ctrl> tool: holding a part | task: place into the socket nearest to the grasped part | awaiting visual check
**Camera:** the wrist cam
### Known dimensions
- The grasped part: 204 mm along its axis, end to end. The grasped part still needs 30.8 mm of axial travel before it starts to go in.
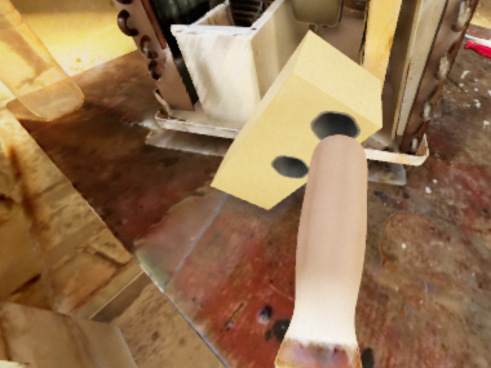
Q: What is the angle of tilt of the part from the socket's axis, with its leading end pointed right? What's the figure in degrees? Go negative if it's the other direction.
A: -1
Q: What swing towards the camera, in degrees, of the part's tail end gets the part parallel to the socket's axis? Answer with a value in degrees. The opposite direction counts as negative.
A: 6
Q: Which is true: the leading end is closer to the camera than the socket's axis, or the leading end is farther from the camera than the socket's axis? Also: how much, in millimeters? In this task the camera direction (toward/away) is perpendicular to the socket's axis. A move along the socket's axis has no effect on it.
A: Closer, 20.0 mm
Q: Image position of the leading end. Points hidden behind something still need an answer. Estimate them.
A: [340, 143]
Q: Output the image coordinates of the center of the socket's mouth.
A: [335, 128]
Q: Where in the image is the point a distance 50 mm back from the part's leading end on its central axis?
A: [333, 229]
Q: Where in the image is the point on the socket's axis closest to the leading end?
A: [330, 162]
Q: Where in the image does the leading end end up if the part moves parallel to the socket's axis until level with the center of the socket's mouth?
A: [344, 109]
